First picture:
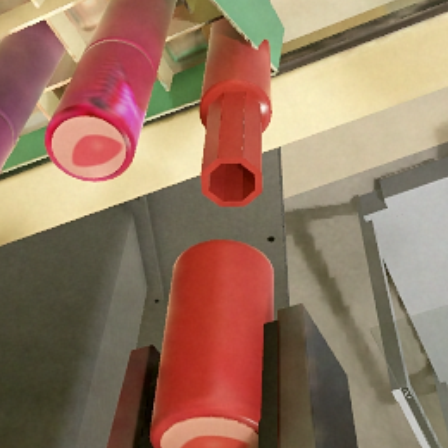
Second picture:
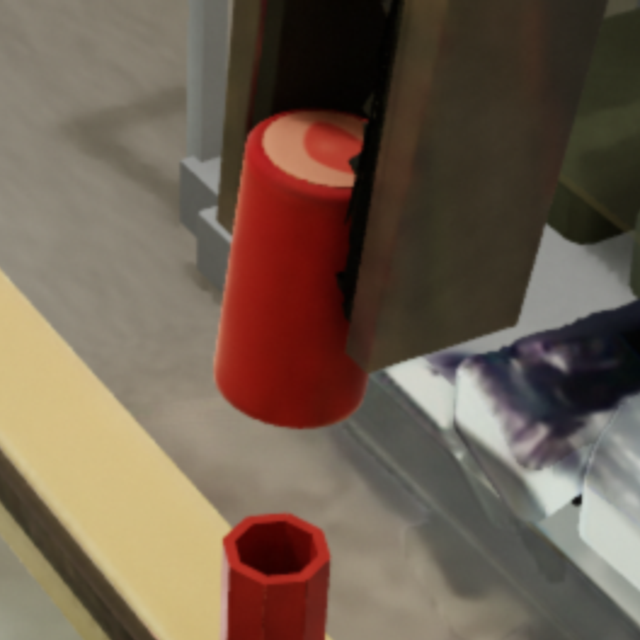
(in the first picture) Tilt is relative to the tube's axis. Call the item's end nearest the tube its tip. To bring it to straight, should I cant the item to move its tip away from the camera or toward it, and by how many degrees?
Tip away from the camera, 6°
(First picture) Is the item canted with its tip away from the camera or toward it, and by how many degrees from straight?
Tip toward the camera, 6°
